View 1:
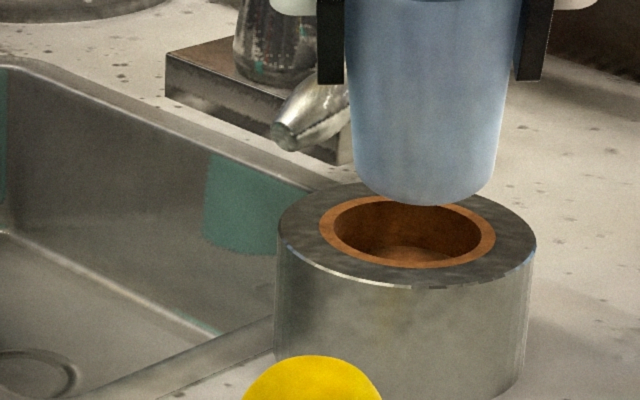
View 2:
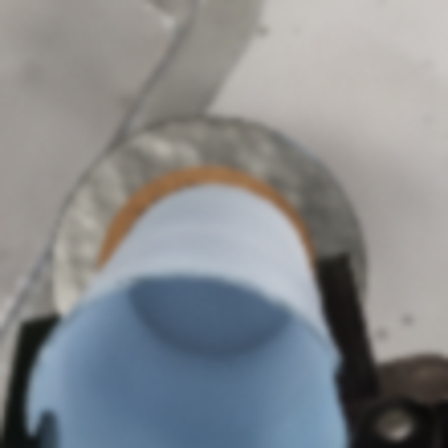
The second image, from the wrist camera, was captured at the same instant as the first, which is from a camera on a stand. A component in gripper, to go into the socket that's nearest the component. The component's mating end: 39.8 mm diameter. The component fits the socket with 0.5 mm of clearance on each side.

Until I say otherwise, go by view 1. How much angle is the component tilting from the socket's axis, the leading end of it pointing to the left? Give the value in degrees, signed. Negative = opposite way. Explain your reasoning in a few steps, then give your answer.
Leading end at (423, 165)
30 mm back along its center line: (427, 72)
If it were straight, that would be at (432, 60)
The difference has a component of 3.6 px to the left
At about 3.82 px/mm, that's 3.6 / 3.82 = 0.9 mm
Its tail end leans asin(0.9 / 30) = 2° that way, so its leading end points to the right
Answer: -2
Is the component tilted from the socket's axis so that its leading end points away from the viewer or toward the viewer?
away
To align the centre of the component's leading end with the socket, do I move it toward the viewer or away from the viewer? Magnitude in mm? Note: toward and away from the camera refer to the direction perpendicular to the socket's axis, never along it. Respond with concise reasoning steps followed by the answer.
Leading end at (423, 165), socket at (407, 230)
Gap along the axis ≈ 18.6 mm
Pushed straight in, it lands at (418, 228)
Its miss has a component of 3.0 px away from the viewer
Scale that way ≈ 1.48 px/mm
Offset = 3.0 / 1.48 = 2.0 mm
Answer: 2.0 mm toward
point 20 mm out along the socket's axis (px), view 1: (412, 162)
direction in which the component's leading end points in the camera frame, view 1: [0.00, 0.80, 0.61]
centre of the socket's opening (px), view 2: (206, 275)
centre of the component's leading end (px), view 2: (214, 272)
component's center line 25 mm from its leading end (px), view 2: (206, 319)
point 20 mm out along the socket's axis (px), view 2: (200, 285)
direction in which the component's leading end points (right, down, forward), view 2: [0.05, -0.23, 0.97]
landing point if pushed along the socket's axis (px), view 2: (219, 265)
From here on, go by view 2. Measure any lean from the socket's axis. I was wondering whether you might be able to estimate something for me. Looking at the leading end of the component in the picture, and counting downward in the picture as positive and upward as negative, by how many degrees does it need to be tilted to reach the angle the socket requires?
+14°
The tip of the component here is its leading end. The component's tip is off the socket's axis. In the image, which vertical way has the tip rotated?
Up
